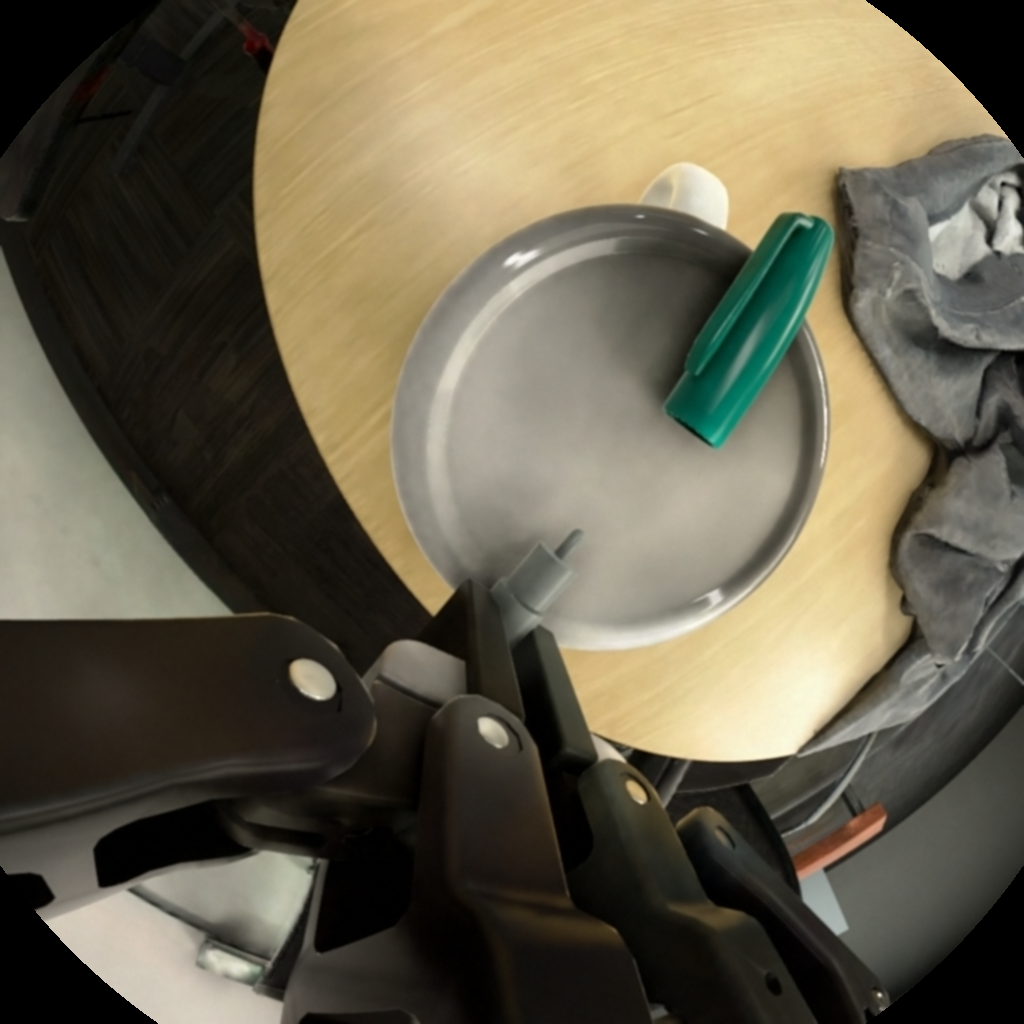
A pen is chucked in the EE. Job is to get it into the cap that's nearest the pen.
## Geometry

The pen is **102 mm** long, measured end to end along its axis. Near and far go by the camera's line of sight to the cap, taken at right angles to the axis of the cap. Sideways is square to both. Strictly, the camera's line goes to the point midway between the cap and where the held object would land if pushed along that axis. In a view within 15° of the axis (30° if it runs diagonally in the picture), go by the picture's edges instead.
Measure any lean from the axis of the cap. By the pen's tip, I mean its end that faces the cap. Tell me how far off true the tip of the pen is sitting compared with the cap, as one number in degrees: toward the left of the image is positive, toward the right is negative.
-3°

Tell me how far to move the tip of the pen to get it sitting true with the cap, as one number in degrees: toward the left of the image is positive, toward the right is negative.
3°

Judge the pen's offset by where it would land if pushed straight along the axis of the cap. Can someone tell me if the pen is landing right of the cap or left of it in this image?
It's landing left of it.

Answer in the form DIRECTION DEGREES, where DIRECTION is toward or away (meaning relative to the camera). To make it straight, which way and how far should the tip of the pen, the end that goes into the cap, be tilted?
toward 11

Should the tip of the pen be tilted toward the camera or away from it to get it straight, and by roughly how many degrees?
Toward the camera, 11°
